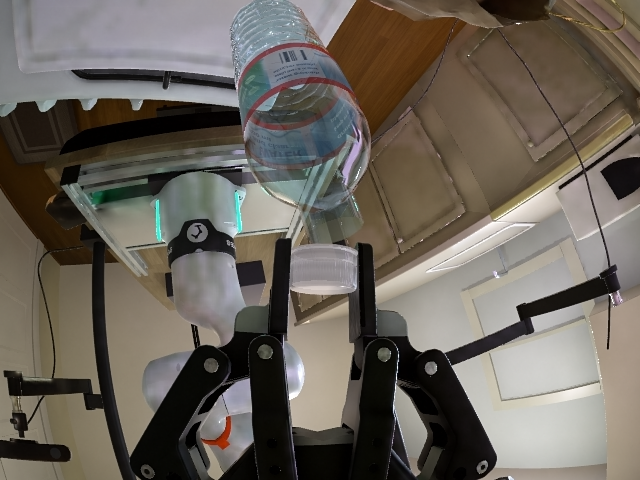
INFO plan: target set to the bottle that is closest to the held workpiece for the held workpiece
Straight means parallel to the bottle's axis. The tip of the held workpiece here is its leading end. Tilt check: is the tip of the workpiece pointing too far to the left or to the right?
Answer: right
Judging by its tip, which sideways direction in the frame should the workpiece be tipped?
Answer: Left
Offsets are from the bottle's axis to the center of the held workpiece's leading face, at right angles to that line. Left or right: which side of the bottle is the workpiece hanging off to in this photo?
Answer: left
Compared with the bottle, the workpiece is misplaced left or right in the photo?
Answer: Left
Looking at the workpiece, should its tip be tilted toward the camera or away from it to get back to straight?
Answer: away
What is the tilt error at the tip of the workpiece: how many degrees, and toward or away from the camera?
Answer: 2° toward the camera
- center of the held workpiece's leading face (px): (323, 253)
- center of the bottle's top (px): (335, 231)
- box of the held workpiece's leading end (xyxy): [288, 243, 358, 262]
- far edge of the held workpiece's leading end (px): (327, 262)
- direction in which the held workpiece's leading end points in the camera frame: [0.02, -0.95, 0.31]
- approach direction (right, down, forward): [-0.25, -0.90, 0.36]
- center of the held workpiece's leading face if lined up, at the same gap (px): (341, 249)
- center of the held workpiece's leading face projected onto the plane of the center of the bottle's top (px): (318, 235)
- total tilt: 16 deg
